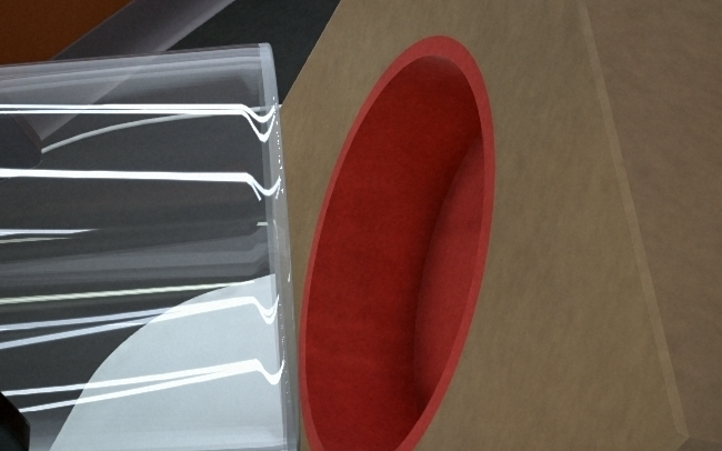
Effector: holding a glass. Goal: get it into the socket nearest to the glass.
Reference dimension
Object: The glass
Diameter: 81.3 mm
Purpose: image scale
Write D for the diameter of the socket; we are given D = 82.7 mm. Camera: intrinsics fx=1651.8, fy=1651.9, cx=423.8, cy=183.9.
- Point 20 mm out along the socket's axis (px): x=291, y=239
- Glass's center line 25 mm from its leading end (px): x=156, y=258

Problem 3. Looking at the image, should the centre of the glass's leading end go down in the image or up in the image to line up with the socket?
Up

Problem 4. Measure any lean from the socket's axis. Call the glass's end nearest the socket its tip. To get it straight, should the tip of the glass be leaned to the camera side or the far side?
Lean it 17° to the far side.
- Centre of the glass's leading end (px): x=284, y=249
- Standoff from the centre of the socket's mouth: 18.1 mm
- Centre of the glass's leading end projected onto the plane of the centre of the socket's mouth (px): x=368, y=267
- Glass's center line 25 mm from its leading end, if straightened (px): x=163, y=223

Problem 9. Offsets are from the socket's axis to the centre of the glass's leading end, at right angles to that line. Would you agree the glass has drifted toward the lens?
No
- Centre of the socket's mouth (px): x=386, y=259

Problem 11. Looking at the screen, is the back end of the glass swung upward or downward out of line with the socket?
downward
